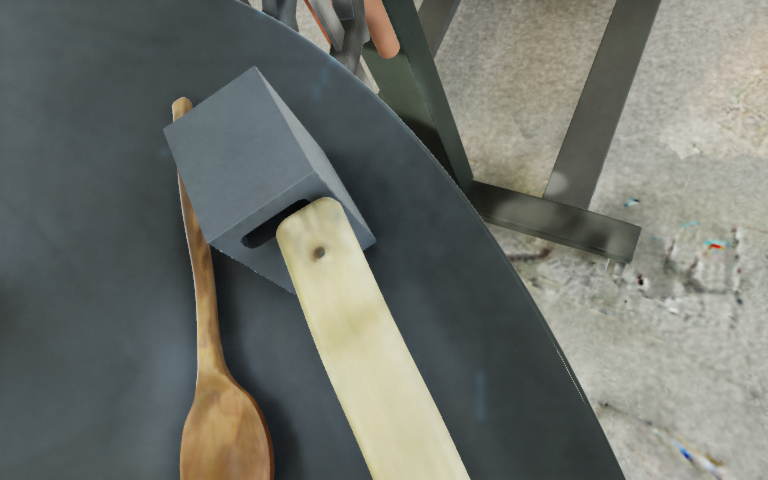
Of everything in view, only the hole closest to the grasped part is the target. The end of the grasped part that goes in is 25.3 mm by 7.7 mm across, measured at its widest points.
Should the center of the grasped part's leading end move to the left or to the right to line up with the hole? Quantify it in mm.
left, 10.4 mm
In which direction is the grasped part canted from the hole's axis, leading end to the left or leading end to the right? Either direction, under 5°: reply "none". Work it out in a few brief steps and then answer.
Leading end at [304, 210]
50 mm back along its center line: [360, 337]
If it were straight, that would be at [368, 332]
The difference has a component of 9.6 px to the left
At about 3.39 px/mm, that's 9.6 / 3.39 = 2.8 mm
Its tail end leans asin(2.8 / 50) = 3° that way, so its leading end points to the right
So: none
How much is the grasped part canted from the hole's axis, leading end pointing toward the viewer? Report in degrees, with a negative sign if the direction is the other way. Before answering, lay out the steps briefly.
If it were straight, the grasped part would be seen about 54° from end-on
It's seen about 55° from end-on
Its tail end leans 55 - 54 = 1° away from the viewer, so its leading end points toward the viewer
So: 1
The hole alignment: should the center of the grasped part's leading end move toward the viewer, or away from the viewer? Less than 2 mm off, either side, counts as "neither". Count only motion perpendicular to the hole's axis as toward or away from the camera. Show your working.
Leading end at [304, 210], hole at [277, 224]
Gap along the axis ≈ 2.5 mm
Pushed straight in, it lands at [301, 205]
Its miss has a component of 6.5 px toward the viewer
Scale that way ≈ 1.7 px/mm
Offset = 6.5 / 1.7 = 3.8 mm
So: away
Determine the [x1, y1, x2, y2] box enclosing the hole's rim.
[240, 199, 313, 248]
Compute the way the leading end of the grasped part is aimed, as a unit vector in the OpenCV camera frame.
[-0.40, -0.78, 0.47]
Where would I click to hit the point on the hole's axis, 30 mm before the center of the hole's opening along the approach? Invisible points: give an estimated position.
[310, 293]
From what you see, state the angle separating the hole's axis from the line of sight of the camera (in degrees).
55°
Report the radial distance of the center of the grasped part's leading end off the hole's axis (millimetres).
11.0 mm
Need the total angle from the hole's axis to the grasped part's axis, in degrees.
3°
